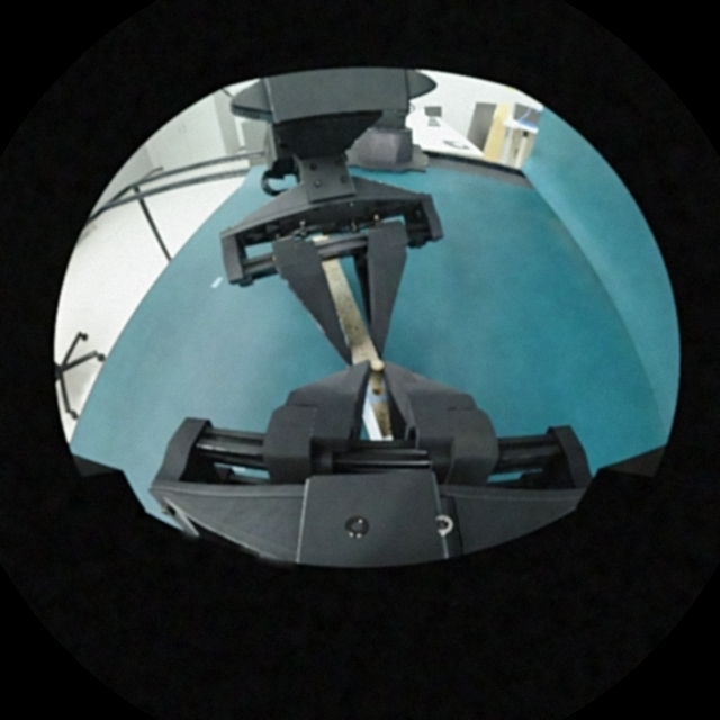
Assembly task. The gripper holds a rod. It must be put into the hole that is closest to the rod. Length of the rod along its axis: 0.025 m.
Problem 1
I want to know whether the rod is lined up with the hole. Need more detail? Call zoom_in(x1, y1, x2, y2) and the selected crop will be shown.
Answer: zoom_in(330, 320, 450, 440)
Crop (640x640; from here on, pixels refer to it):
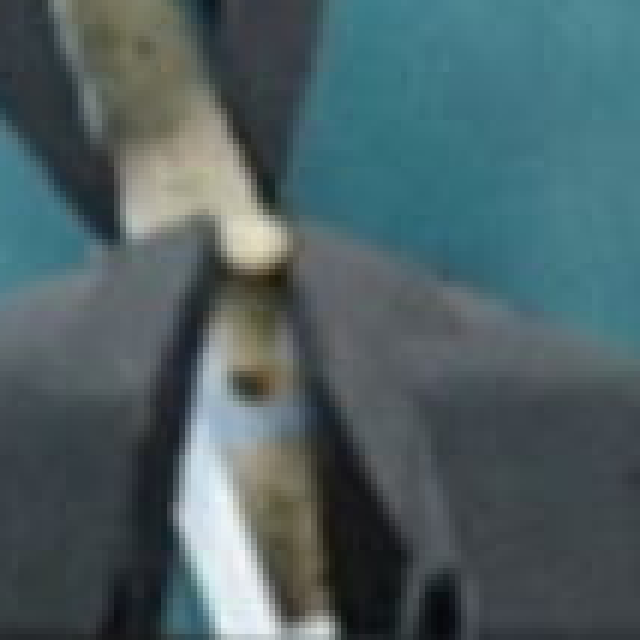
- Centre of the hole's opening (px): (257, 376)
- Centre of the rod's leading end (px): (245, 348)
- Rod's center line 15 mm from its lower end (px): (251, 288)
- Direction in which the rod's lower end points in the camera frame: [0.00, 0.53, 0.85]
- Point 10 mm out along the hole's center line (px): (261, 339)
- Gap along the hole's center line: 0.006 m
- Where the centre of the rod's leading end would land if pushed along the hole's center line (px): (243, 370)
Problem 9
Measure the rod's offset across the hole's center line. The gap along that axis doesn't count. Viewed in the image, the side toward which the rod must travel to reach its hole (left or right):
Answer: Right
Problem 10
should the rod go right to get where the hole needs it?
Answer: yes
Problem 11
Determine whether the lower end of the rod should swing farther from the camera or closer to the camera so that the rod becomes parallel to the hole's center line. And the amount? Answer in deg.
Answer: 1° closer
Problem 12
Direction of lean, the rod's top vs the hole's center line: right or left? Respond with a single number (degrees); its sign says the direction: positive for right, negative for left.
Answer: 0
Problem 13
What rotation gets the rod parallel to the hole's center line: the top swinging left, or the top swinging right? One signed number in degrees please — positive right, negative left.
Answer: 0
